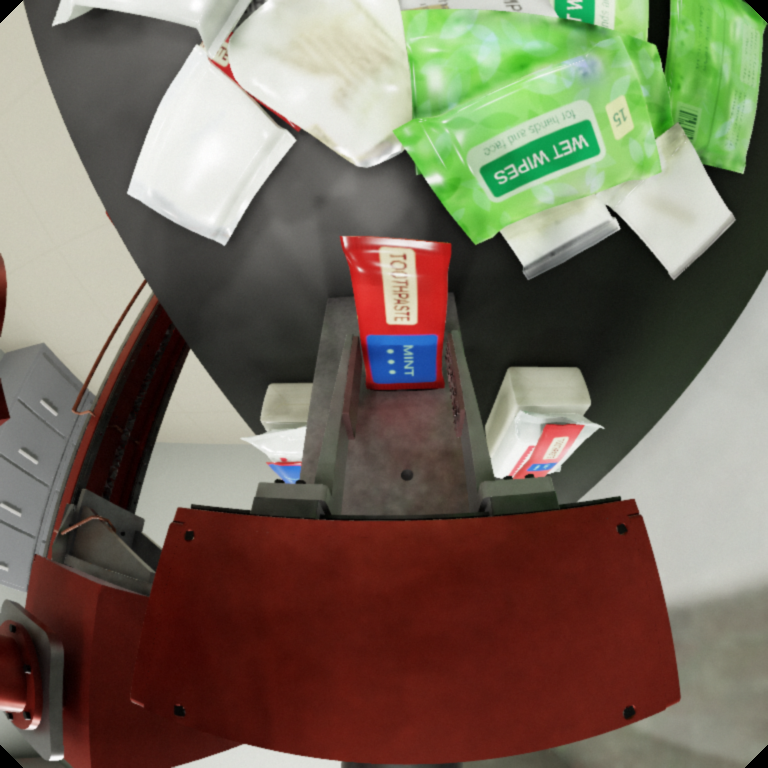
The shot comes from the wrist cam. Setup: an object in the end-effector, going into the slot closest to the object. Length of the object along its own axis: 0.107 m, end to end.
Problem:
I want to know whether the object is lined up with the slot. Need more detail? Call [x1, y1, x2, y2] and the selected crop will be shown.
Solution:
[260, 170, 540, 450]
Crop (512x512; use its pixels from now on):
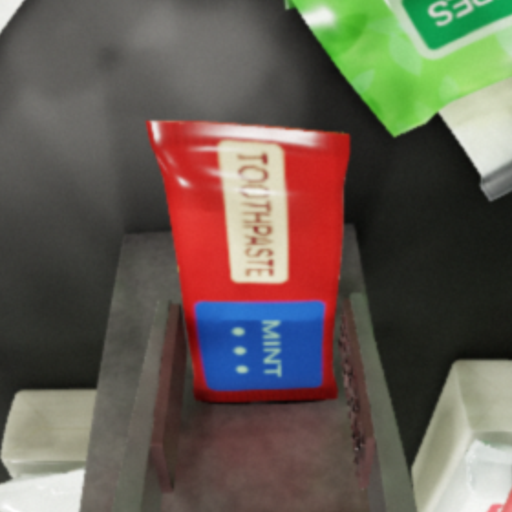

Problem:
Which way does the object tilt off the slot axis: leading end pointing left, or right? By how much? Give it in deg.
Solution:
right, 1 degree

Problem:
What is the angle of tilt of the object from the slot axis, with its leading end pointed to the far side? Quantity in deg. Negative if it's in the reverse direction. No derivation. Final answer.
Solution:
0
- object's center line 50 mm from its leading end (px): [258, 295]
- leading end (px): [266, 400]
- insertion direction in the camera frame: [0.08, 0.59, 0.81]
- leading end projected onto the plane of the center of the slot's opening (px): [266, 402]
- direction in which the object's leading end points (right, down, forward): [0.09, 0.59, 0.80]
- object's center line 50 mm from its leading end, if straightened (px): [260, 295]
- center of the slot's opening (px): [266, 396]

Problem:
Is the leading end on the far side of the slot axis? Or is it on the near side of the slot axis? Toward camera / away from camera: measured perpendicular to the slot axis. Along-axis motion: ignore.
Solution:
near side

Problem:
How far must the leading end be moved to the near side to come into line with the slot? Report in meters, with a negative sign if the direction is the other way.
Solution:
-0.0024
